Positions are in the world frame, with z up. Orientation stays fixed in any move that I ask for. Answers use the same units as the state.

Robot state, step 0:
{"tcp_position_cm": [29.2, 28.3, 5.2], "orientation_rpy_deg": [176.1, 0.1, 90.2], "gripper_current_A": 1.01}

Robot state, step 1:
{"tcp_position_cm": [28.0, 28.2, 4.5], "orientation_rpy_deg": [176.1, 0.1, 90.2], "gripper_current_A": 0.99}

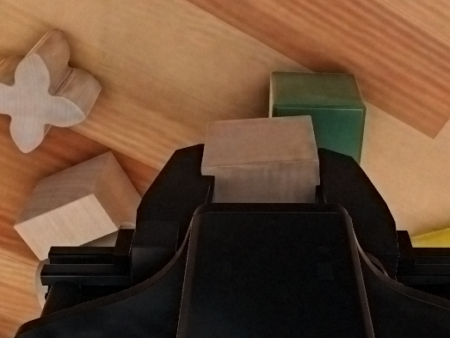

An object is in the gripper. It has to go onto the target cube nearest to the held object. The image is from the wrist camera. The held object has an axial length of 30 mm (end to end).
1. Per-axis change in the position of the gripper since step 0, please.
[-1.2, -0.1, -0.7]
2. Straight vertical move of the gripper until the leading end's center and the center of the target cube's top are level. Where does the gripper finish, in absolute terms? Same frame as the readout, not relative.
[28.0, 28.2, 3.8]
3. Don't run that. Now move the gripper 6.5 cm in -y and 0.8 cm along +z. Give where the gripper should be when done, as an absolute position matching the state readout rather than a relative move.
[28.0, 21.7, 5.3]
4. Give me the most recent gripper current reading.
0.99 A
